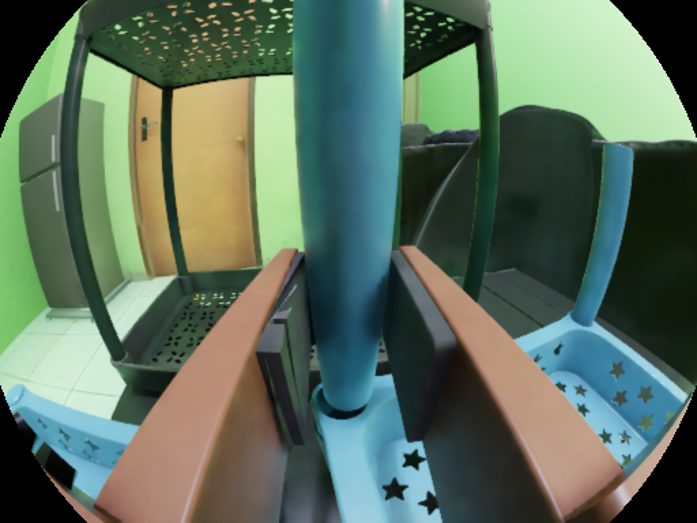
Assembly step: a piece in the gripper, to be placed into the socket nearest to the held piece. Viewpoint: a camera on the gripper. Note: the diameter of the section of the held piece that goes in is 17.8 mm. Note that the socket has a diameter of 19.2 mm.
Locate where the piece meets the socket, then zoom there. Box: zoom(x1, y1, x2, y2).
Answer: zoom(240, 250, 460, 470)
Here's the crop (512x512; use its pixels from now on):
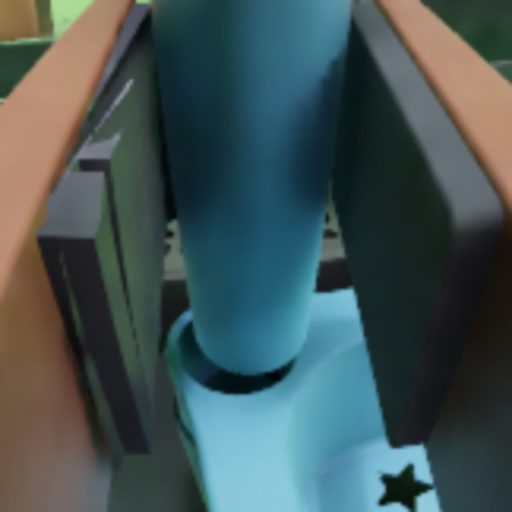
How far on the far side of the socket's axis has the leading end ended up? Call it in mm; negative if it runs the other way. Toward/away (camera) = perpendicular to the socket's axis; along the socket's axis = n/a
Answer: 0.3
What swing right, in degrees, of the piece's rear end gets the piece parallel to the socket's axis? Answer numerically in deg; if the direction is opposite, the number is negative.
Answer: 0
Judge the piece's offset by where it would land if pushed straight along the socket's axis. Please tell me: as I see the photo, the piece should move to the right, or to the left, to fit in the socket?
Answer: To the left
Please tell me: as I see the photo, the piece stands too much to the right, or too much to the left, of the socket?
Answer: Too much to the right
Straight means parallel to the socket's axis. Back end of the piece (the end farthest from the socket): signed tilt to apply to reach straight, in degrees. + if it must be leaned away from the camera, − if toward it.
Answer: 8°
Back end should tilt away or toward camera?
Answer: away
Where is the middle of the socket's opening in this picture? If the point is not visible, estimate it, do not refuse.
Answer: [237, 345]
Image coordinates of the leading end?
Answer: [250, 329]
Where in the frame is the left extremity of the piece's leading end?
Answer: [195, 329]
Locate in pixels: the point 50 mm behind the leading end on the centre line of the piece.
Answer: [250, 62]
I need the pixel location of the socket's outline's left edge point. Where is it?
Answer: [177, 344]
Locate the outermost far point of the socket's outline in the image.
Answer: [237, 302]
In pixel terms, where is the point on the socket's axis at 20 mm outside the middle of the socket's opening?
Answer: [236, 258]
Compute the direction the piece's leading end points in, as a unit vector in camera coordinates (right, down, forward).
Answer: [0.00, 0.88, 0.48]
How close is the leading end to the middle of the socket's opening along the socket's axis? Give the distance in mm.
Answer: 3.7 mm
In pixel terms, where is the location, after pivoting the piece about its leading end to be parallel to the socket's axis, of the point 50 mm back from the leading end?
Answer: [253, 33]
